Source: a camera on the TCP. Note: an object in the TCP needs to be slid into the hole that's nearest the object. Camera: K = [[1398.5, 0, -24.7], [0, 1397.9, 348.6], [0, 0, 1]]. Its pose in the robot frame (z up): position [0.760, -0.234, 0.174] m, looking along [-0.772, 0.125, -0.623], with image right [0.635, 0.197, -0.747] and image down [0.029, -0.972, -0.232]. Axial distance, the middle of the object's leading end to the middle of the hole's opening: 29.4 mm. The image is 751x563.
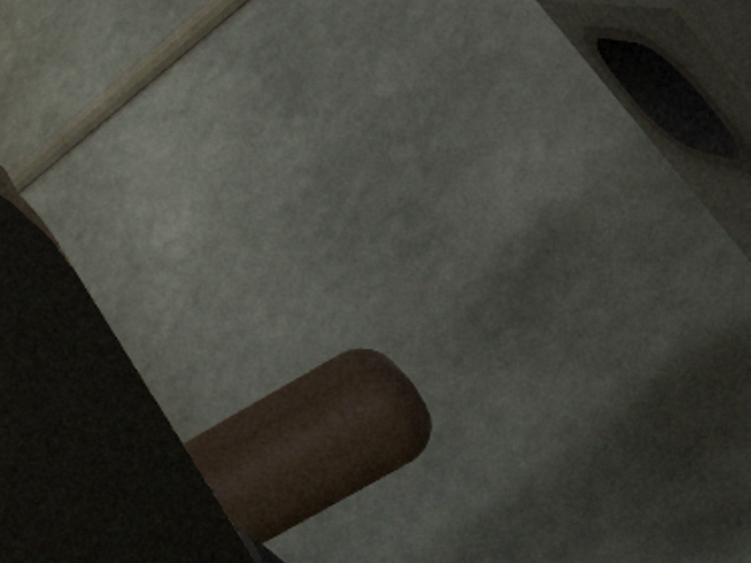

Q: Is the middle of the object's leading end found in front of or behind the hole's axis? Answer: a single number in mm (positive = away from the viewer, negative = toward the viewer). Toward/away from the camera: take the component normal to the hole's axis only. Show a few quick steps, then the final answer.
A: Leading end at [411, 385], hole at [664, 97]
Gap along the axis ≈ 29.4 mm
Pushed straight in, it lands at [673, 175]
Its miss has a component of 47.7 px away from the viewer
Scale that way ≈ 2.81 px/mm
Offset = 47.7 / 2.81 = 17.0 mm
Answer: 17.0
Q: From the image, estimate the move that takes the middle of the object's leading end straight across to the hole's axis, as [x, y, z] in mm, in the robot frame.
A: [6.3, 0.6, 16.7]
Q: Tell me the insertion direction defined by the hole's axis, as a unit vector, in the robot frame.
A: [0.61, 0.75, -0.26]
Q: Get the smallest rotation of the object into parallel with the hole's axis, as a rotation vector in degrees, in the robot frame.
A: [8, -5, 5]
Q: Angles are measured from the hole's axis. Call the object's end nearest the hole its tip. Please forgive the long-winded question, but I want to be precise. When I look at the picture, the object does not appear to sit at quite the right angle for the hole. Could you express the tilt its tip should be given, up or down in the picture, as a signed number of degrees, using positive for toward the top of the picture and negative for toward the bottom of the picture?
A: +10°
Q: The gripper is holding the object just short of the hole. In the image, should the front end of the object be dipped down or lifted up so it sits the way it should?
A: up
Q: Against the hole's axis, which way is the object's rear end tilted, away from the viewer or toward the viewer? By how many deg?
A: Toward, 5°
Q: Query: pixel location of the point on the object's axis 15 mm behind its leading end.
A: [271, 464]
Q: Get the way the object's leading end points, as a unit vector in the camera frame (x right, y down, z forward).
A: [0.84, -0.51, -0.17]
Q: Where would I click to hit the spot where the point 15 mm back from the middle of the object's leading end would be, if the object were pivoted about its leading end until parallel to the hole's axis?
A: [287, 485]
